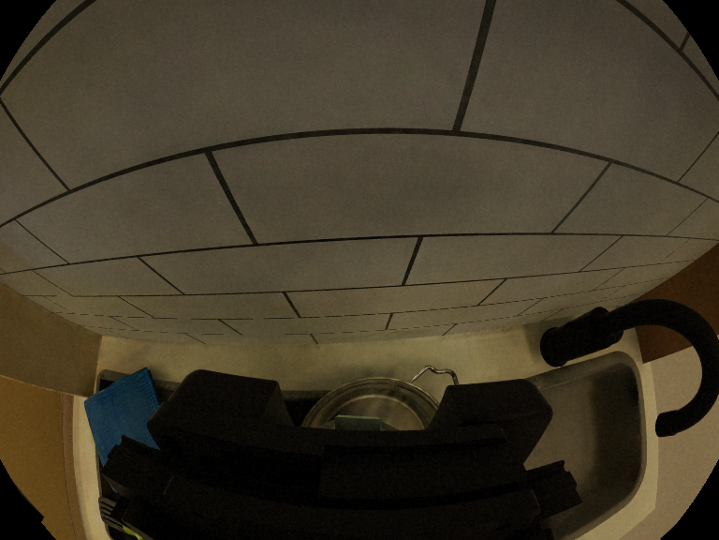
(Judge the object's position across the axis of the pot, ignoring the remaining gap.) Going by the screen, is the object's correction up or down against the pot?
The correction is down on the screen.

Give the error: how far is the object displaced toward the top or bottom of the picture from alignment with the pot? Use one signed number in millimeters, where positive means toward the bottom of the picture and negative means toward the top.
-14 mm

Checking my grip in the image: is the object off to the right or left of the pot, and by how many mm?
Left, 12 mm

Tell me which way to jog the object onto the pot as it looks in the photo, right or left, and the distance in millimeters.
Right, 12 millimeters

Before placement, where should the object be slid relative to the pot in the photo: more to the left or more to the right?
It should be slid more to the right.
